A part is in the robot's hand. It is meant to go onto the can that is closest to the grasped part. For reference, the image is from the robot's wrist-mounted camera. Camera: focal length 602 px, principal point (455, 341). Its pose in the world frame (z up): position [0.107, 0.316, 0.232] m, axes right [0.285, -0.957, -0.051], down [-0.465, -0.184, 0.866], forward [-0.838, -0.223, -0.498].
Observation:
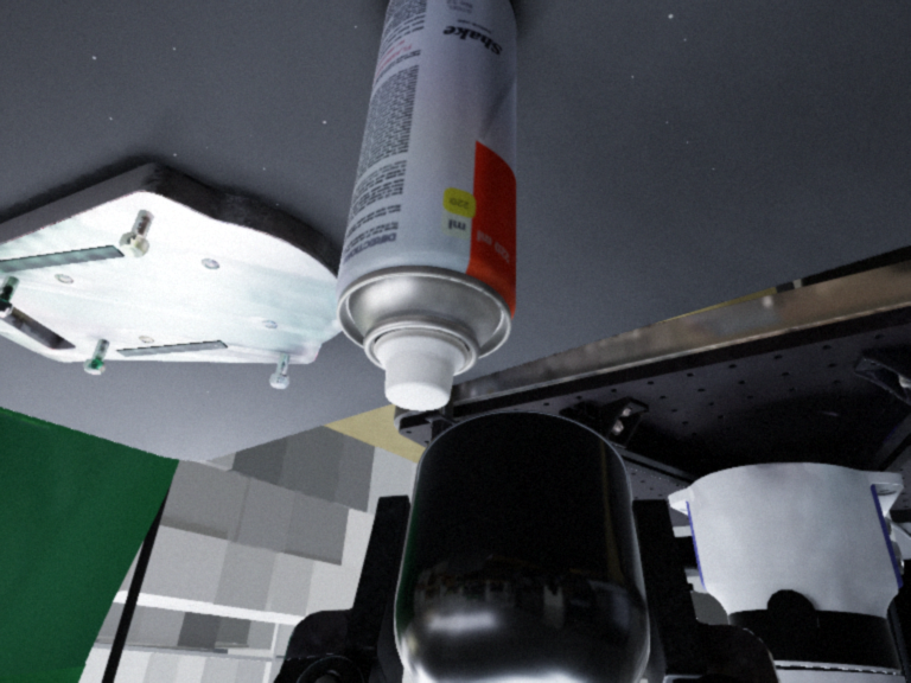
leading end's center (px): (520, 488)
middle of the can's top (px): (417, 398)
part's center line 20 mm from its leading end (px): (519, 558)
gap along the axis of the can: 22.6 mm
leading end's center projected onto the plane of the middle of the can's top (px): (520, 405)
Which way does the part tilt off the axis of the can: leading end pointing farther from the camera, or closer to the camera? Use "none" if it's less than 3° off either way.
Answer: farther
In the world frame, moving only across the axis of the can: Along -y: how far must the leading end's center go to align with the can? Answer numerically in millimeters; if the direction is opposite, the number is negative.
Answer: -26.8
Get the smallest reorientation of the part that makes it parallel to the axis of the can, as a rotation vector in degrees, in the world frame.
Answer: [10, -22, 0]
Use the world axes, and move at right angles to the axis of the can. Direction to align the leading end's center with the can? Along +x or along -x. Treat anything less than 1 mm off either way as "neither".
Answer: -x
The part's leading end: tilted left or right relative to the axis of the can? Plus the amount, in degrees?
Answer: 3° right
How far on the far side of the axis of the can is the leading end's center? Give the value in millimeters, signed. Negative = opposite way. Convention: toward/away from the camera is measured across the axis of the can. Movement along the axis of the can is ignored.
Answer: 1.0
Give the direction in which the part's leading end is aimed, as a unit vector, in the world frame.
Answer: [-0.38, -0.17, -0.91]
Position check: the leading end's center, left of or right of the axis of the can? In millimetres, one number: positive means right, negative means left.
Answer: 27.7
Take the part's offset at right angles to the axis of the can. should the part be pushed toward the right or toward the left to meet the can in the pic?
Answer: toward the left
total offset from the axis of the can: 27.8 mm
